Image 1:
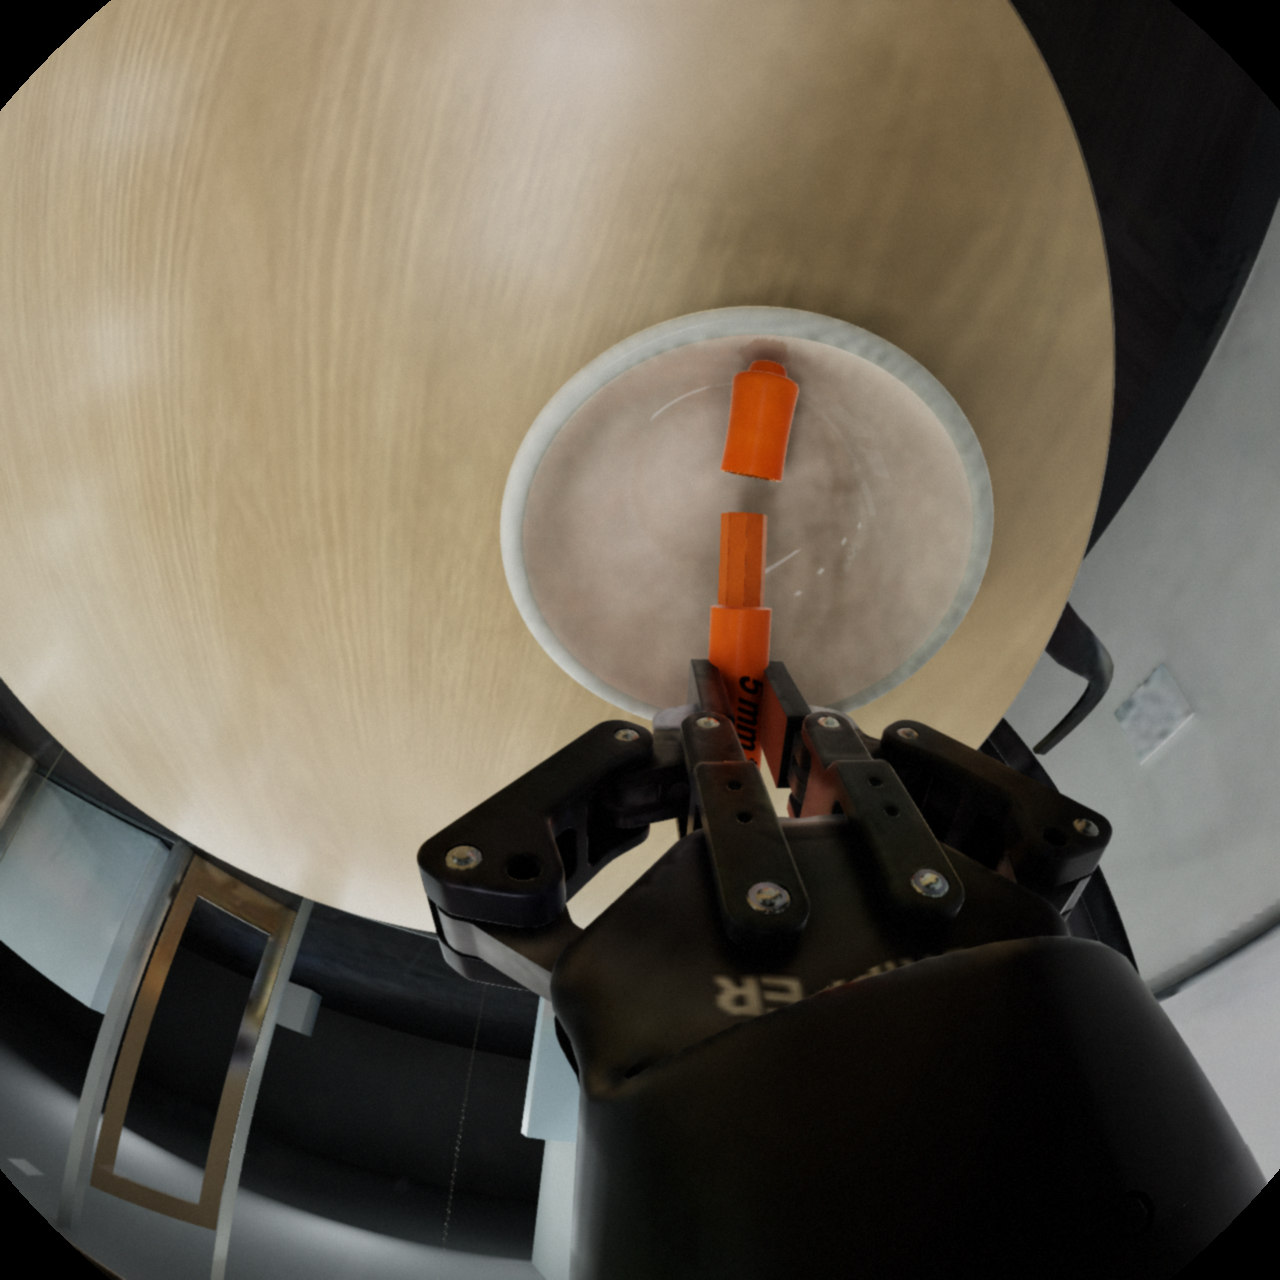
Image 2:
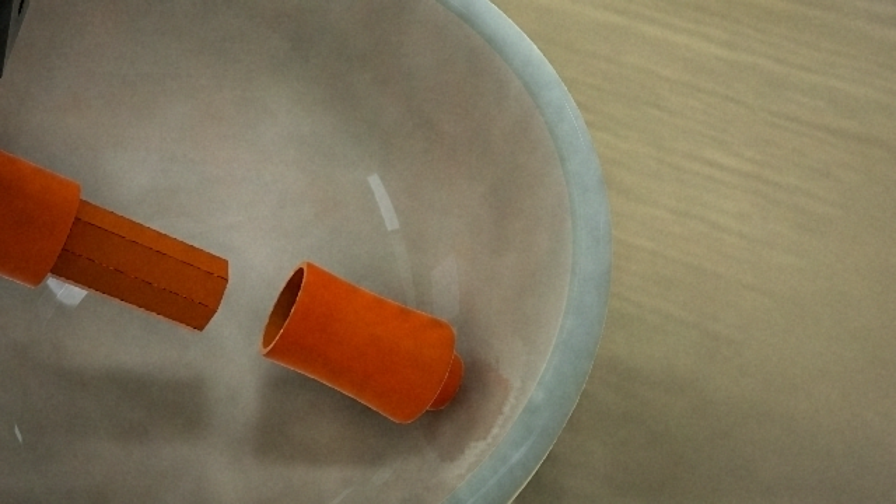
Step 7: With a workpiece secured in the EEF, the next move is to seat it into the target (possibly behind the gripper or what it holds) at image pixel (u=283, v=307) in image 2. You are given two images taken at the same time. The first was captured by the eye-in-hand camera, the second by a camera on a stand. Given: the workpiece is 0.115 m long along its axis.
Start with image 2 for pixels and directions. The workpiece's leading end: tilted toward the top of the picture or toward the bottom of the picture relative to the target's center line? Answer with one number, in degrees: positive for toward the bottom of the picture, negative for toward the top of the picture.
-3
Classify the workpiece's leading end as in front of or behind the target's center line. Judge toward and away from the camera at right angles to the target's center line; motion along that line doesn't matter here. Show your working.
Image 2: leading end at (209, 296), target at (283, 307)
Image 1: leading end at (744, 514), target at (750, 475)
Let g be the gap along the axis, d the offset away from image 2's camera, and s the offset downward in image 2
s ≈ 3.3 mm
In image 2 it looks 11.8 mm out along the axis: 0.98 g + 0.19 d = 11.8
In image 1 it looks 0.0 mm across the axis (right is positive): -0.62 d + 0.78 s = 0.0
Solving: g = 11.2 mm, d = 4.2 mm
Answer: Behind
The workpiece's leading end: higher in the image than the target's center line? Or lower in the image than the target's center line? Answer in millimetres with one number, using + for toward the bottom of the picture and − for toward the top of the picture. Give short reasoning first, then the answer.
Leading end at (209, 296), target at (283, 307)
Gap along the axis ≈ 11.2 mm
Pushed straight in, it lands at (270, 323)
Its miss has a component of 19.6 px toward the bottom of the picture
Scale that way ≈ 5.99 px/mm
Offset = 19.6 / 5.99 = 3.3 mm
Answer: 3.3
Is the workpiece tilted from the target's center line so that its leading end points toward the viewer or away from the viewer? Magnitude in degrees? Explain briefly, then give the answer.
If it were straight, the workpiece would be seen about 82° from end-on
It's seen about 72° from end-on
Its rear end leans 82 - 72 = 10° toward the viewer, so its leading end points away from the viewer
Answer: Away, 10°
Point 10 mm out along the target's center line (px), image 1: (744, 510)
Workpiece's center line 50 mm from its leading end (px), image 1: (736, 684)
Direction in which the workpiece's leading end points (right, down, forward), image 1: [0.03, -0.99, -0.14]
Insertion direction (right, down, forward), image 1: [0.15, -0.95, -0.27]
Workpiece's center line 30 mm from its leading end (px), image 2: (37, 227)
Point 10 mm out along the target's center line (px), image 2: (228, 282)
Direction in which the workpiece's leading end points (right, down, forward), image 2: [0.80, 0.37, 0.46]
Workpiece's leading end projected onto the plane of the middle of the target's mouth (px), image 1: (750, 476)
